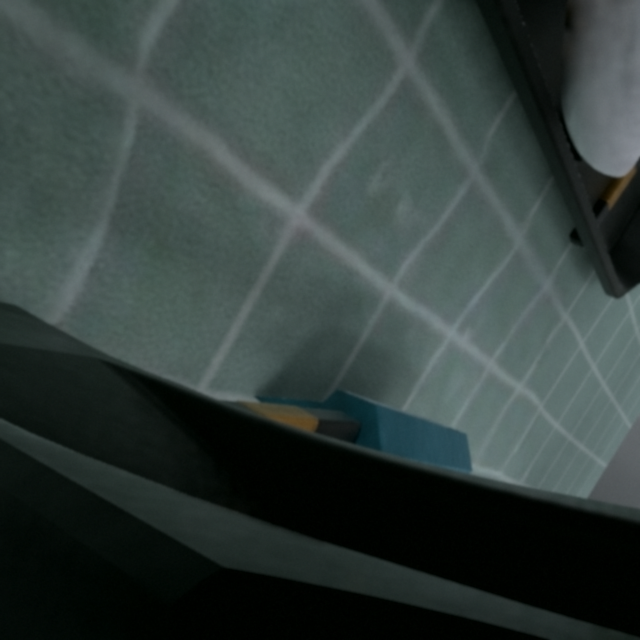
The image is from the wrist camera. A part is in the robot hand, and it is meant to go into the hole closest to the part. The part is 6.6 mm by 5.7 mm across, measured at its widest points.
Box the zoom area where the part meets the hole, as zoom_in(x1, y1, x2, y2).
zoom_in(300, 380, 410, 490)
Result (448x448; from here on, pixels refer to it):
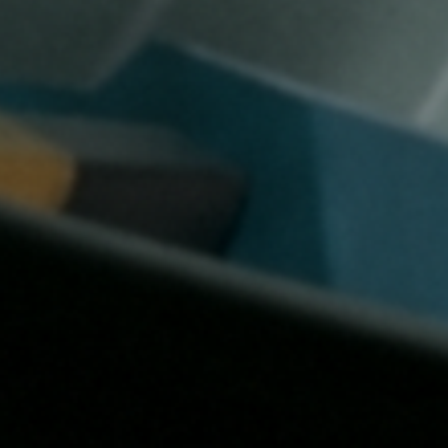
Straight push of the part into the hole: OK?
Not yet. Tilt the part's tail end 5° toward the top of the picture and 2° away from the viewer, pivoting on its leading end. Twist it 6° anticlockwise, as seen from its tail end. Move the part 1.0 mm toward the bottom of the picture and 2.5 mm away from the viewer. Then push it straight in.
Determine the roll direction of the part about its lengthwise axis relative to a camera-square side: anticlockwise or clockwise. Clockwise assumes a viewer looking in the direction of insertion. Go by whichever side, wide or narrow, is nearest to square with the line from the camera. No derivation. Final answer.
clockwise
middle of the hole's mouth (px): [168, 226]
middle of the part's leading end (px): [184, 209]
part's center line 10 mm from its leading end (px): [86, 204]
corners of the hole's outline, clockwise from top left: [138, 123], [258, 173], [199, 332], [80, 276]
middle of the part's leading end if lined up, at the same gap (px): [136, 219]
